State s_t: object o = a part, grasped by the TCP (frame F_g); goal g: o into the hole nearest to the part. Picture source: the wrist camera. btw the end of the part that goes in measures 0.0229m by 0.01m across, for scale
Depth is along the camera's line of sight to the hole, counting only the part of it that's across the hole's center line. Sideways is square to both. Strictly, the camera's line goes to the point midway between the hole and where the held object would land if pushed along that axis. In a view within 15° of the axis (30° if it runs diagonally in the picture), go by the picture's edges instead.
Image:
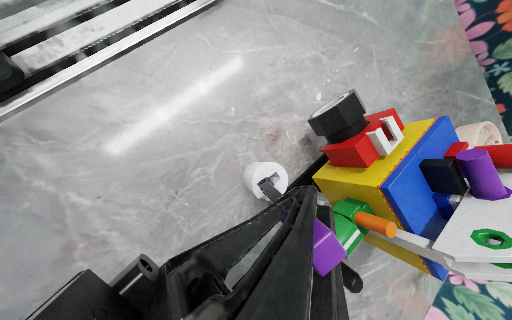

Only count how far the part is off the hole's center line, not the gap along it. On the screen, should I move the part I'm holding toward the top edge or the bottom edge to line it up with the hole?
top
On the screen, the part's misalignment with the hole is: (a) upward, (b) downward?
(b) downward
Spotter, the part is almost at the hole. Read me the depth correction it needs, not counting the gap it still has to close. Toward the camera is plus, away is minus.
-10 mm
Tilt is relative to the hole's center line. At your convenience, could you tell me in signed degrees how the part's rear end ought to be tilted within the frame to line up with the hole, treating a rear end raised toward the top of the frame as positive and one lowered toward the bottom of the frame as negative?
+8°
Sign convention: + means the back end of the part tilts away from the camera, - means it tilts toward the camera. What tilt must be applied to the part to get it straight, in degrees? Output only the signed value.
+5
